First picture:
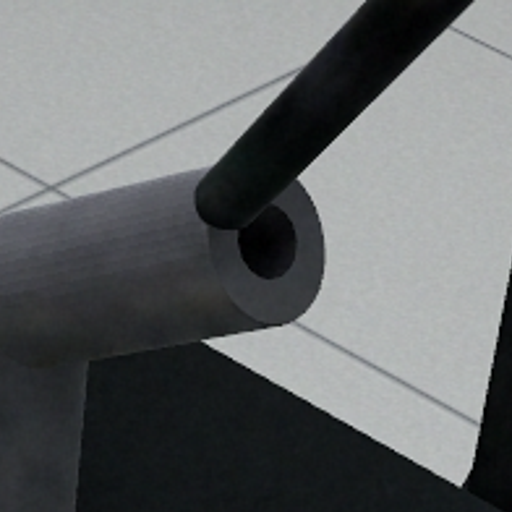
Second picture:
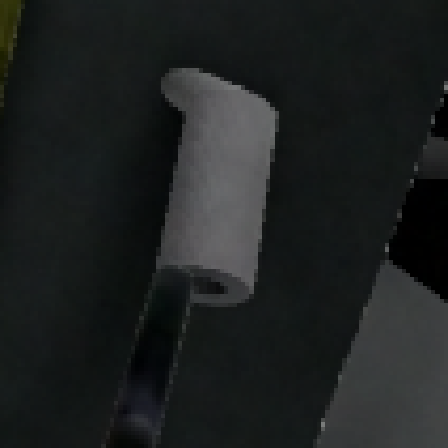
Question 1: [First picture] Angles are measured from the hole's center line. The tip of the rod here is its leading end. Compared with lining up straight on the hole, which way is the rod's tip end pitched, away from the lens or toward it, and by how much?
Away from the lens, 14°
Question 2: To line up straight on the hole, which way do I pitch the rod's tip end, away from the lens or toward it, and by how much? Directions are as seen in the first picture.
Toward the lens, 14°
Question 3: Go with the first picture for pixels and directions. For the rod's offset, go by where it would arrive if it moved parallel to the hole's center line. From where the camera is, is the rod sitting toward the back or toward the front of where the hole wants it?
front
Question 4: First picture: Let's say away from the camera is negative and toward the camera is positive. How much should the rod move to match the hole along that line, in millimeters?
-8.0 mm
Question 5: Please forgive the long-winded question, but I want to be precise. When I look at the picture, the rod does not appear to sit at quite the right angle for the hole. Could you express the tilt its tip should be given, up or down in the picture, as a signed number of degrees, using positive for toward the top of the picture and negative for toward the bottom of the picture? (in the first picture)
+19°
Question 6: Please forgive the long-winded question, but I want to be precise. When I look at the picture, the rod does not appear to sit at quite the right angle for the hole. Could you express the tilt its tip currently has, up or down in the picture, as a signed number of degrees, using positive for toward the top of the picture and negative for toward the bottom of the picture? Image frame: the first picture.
-19°
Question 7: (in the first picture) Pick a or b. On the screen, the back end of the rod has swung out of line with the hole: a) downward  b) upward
b
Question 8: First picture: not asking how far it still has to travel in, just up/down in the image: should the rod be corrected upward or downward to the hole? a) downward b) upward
a
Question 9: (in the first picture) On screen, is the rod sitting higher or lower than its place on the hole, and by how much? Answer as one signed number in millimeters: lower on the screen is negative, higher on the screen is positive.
+4.5 mm
